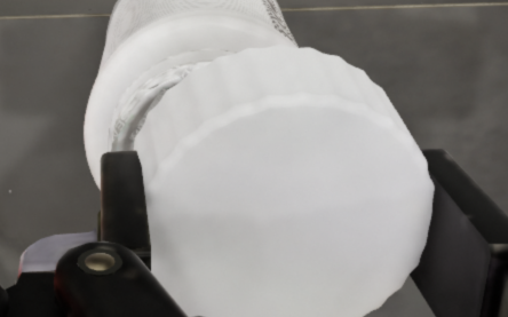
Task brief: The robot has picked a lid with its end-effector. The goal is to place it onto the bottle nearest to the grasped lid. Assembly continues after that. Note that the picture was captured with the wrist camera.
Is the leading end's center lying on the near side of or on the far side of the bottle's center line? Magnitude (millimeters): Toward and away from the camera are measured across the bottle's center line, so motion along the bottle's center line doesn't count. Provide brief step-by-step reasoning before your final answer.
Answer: Leading end at (265, 173), bottle at (209, 161)
Gap along the axis ≈ 12.5 mm
Pushed straight on, it lands at (259, 149)
Its miss has a component of 3.4 px to the near side
Scale that way ≈ 4.68 px/mm
Offset = 3.4 / 4.68 = 0.7 mm
Answer: 0.7 mm to the near side
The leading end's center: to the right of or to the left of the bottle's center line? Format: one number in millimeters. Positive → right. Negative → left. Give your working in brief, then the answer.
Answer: Leading end at (265, 173), bottle at (209, 161)
Gap along the axis ≈ 12.5 mm
Pushed straight on, it lands at (259, 149)
Its miss has a component of 51.6 px right
Scale that way ≈ 5.08 px/mm
Offset = 51.6 / 5.08 = 10.2 mm
Answer: 10.2
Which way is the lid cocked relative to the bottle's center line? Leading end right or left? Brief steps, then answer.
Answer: Leading end at (265, 173)
10 mm back along its center line: (276, 202)
If it were straight, that would be at (271, 195)
The difference has a component of 3.6 px right
At about 5.78 px/mm, that's 3.6 / 5.78 = 0.6 mm
Its back end leans asin(0.6 / 10) = 3° that way, so its leading end points left
Answer: left
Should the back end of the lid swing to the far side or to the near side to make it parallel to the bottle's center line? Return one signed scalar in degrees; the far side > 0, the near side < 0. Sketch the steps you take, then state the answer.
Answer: If it were straight, the lid would be seen about 23° from end-on
It's seen about 33° from end-on
Its back end leans 33 - 23 = 10° to the far side, so its leading end points to the near side
Answer: -10
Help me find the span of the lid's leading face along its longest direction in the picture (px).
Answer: 281
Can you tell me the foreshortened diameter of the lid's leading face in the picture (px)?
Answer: 234
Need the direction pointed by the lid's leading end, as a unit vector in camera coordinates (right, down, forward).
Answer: [-0.04, -0.49, 0.87]
